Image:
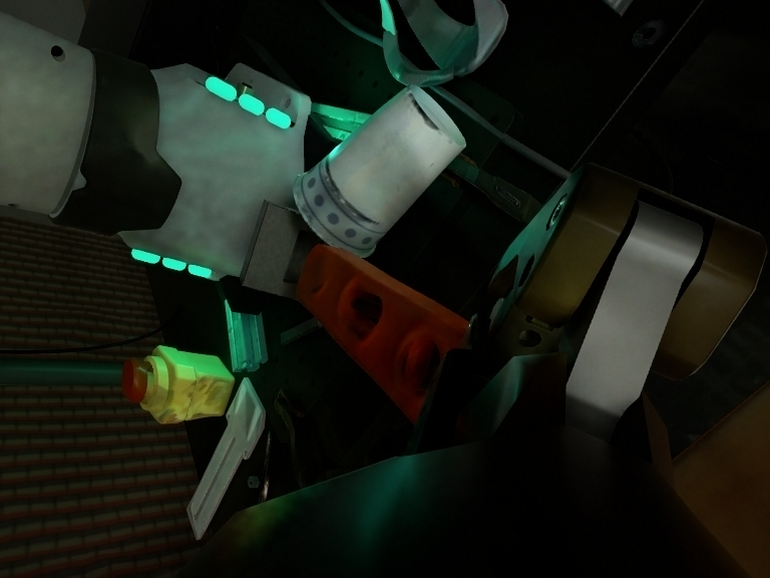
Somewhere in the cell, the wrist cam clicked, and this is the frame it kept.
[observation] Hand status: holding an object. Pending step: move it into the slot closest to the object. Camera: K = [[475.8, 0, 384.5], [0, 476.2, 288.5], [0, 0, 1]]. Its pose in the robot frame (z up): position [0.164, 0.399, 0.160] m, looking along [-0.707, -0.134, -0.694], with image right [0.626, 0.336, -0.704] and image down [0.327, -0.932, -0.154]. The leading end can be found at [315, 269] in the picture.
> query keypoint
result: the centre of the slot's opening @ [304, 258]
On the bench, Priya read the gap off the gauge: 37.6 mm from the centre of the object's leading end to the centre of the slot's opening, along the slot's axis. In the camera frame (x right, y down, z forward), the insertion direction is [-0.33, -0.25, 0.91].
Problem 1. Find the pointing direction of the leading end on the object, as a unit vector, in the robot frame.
[-0.99, 0.04, -0.16]

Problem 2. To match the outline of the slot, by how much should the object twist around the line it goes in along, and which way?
Anticlockwise, 2°.

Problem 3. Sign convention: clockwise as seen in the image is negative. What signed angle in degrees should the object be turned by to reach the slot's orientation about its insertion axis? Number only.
2

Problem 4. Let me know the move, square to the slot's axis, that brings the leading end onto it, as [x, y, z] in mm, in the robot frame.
[0.0, -0.1, -0.1]

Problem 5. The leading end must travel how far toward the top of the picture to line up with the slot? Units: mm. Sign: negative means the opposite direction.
-0.1

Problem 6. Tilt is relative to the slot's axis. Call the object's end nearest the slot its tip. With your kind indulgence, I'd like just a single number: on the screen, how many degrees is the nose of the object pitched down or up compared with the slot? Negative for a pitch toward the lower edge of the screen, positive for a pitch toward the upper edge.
+6°

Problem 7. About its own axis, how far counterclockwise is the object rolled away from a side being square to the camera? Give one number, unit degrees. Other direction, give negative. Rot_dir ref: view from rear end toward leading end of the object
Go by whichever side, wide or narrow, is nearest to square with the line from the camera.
20

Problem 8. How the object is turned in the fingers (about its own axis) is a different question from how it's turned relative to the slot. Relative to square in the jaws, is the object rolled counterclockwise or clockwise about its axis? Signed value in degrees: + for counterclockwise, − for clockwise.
0

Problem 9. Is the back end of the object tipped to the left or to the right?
right
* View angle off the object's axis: 28°
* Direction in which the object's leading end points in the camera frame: [-0.49, -0.33, 0.80]
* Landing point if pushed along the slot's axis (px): [304, 258]
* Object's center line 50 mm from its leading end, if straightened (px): [334, 290]
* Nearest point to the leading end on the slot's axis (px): [315, 270]
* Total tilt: 12°
